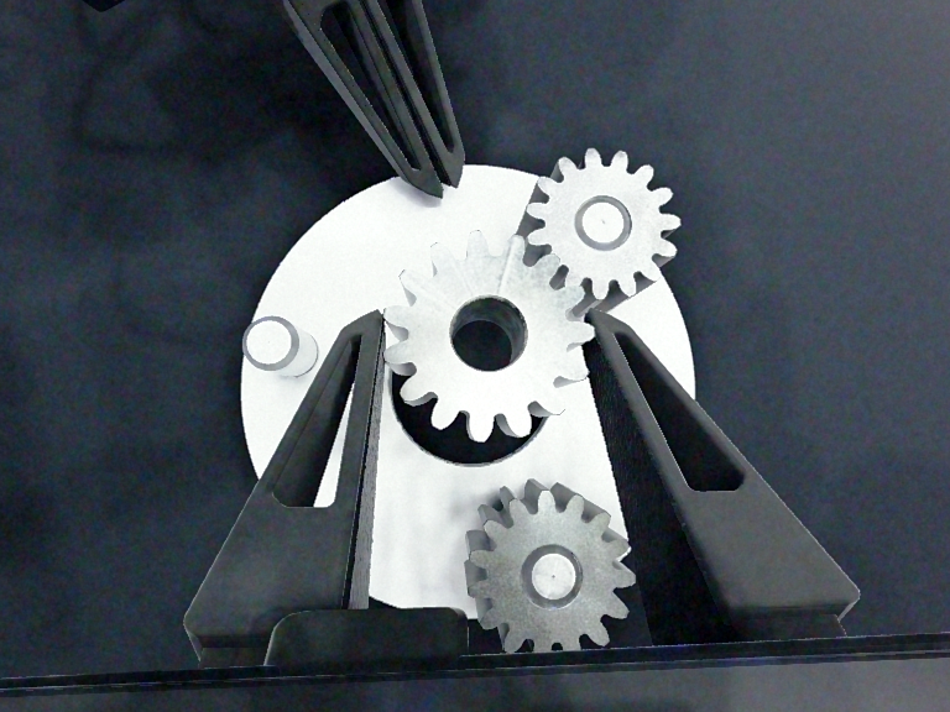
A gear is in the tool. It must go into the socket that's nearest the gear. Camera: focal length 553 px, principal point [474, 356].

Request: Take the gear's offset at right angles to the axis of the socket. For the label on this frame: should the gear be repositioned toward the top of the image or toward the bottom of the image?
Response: Bottom

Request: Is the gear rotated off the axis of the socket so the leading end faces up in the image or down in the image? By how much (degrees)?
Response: down, 1°

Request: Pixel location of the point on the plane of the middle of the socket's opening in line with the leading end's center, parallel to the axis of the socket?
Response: [474, 363]

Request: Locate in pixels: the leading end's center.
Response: [481, 350]

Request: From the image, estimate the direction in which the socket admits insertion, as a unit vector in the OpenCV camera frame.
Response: [-0.05, 0.11, 0.99]

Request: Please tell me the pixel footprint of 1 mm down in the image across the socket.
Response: 3.3

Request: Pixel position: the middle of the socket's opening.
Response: [472, 381]

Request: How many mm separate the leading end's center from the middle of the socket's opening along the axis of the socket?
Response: Can't tell exactly from nearly end-on: about 23 to 41 mm. A side view would settle it.

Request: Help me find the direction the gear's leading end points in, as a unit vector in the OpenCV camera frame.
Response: [-0.05, 0.12, 0.99]
